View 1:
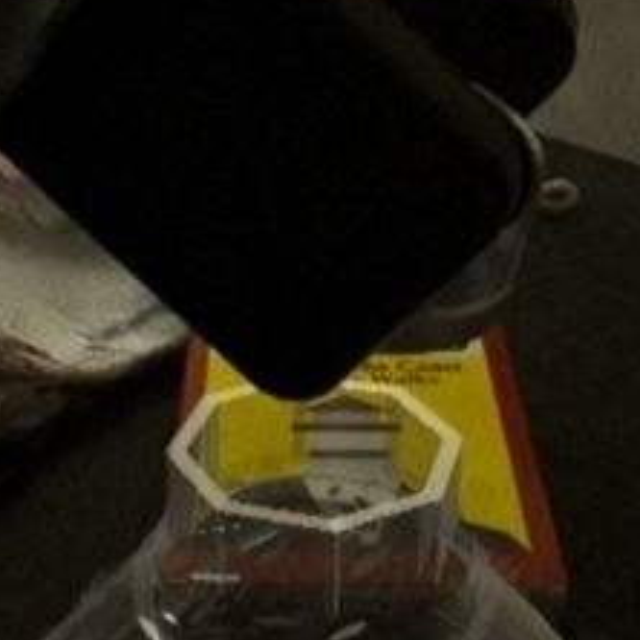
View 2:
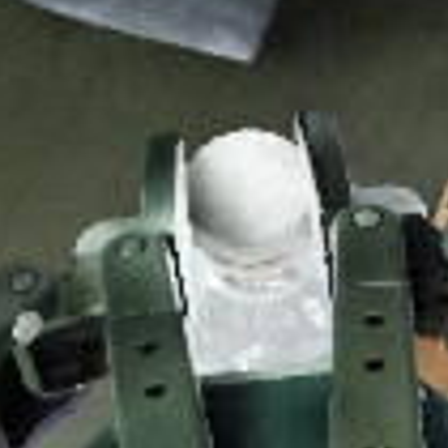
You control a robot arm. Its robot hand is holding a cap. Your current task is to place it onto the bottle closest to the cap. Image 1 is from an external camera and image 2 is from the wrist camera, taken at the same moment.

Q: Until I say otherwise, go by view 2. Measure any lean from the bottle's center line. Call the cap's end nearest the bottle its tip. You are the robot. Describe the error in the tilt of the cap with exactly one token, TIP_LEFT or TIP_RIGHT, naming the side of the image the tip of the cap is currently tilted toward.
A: TIP_RIGHT

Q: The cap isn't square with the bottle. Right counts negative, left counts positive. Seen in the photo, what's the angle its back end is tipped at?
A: 2.1°

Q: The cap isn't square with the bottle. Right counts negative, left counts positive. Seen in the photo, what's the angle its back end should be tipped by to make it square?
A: -2.1°

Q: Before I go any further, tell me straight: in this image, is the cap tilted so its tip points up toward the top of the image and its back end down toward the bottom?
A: No

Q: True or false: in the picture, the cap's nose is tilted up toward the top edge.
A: False
